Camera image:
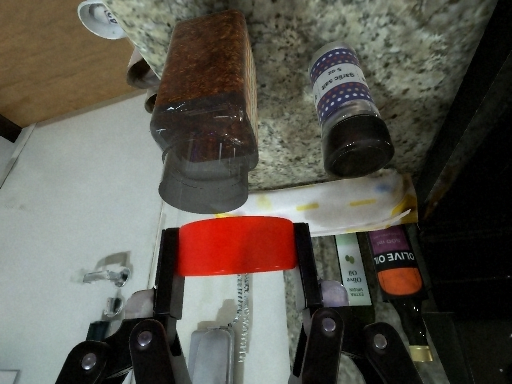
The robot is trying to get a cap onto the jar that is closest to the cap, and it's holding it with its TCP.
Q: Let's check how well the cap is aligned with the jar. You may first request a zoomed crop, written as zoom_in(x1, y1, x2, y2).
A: zoom_in(120, 60, 370, 310)
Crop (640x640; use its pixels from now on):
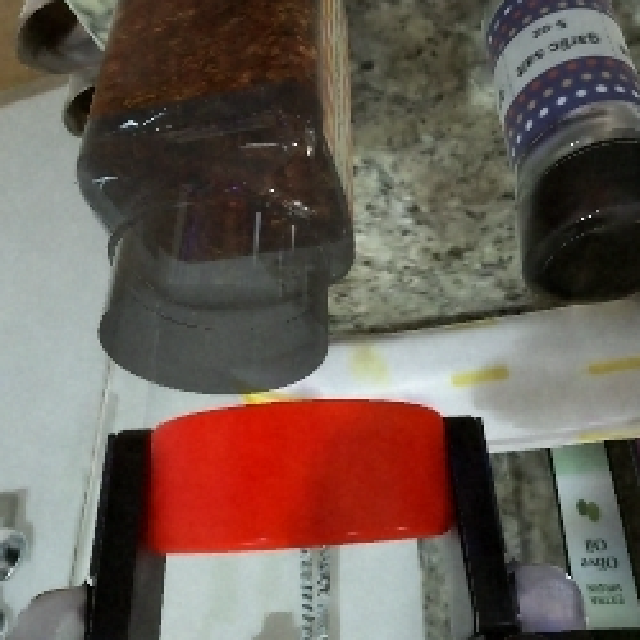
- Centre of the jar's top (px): (216, 348)
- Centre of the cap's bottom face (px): (299, 426)
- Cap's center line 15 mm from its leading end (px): (302, 505)
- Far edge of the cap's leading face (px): (288, 444)
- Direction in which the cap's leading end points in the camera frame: [-0.05, -0.96, 0.28]
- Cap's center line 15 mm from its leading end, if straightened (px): (298, 502)
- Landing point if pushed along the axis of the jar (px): (301, 327)
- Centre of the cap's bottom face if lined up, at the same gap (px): (208, 443)
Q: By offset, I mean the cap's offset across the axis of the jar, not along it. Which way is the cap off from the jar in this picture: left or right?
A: right
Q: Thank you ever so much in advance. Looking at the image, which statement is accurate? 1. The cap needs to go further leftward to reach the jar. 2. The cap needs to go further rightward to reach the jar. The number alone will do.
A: 1
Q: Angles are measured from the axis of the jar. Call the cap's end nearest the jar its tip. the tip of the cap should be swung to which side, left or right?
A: right
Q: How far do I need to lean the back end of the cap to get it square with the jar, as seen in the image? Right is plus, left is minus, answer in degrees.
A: -4°
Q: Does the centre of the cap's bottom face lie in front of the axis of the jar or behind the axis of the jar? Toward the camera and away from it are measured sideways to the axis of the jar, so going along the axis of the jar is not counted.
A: In front
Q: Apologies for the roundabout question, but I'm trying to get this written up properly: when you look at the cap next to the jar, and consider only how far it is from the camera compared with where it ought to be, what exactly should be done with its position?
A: Move it farther from the camera
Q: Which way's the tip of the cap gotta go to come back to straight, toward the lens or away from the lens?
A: Away
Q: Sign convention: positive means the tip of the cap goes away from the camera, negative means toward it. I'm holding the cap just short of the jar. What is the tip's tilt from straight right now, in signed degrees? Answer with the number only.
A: -13
